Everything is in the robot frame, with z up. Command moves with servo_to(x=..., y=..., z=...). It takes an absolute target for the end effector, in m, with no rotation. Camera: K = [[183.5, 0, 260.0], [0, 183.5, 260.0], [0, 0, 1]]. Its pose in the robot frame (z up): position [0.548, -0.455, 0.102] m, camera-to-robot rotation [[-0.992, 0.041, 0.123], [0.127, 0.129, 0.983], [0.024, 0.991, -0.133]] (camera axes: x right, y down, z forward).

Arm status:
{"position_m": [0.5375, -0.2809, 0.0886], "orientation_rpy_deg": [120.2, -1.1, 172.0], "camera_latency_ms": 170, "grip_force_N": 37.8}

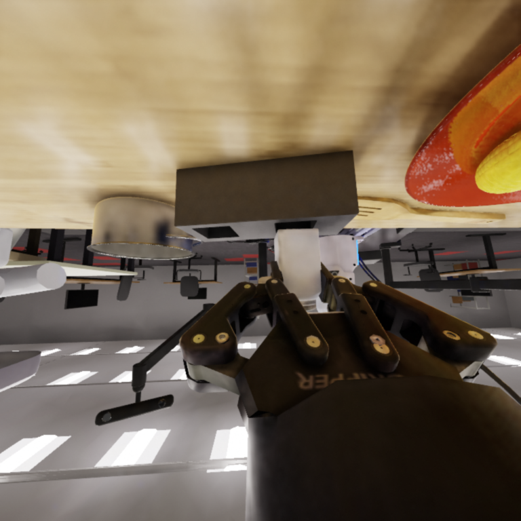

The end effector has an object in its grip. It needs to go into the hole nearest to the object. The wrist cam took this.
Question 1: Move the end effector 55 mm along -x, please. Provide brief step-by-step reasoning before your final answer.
Now at [0.5375, -0.2809, 0.0886]
Move by [-0.0550, 0.0000, 0.0000]
x: 0.5375 - 0.0550 = 0.4825
y: -0.2809 + 0.0000 = -0.2809
z: 0.0886 + 0.0000 = 0.0886
Answer: servo_to(x=0.4825, y=-0.2809, z=0.0886)

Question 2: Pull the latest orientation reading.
[120.2, -1.1, 172.0]
